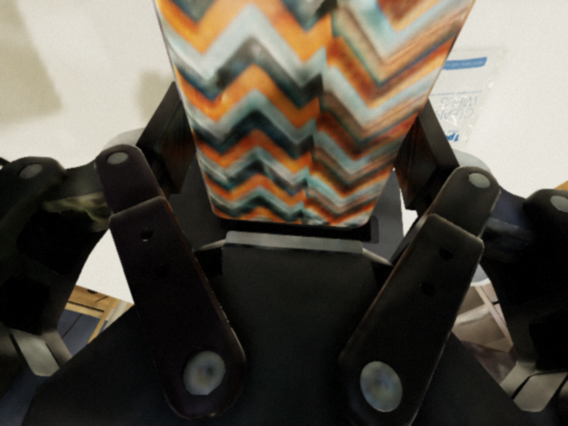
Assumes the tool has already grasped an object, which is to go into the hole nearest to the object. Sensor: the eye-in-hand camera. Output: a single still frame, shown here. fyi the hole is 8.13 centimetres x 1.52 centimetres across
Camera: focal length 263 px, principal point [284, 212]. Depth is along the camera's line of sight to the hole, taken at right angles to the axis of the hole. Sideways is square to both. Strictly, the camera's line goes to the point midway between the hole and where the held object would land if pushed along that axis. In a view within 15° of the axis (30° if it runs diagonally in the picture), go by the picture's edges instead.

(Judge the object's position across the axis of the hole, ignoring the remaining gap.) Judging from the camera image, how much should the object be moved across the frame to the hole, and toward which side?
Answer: 8.2 mm toward the right
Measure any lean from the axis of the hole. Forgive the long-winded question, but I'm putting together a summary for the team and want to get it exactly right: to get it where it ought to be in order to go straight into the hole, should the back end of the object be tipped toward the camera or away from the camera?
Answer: Toward
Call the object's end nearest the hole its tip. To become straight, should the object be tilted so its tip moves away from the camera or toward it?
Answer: It should be tilted so its tip moves away from the camera.
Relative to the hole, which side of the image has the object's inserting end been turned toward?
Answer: Right
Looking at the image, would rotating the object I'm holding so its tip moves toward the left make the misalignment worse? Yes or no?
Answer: No
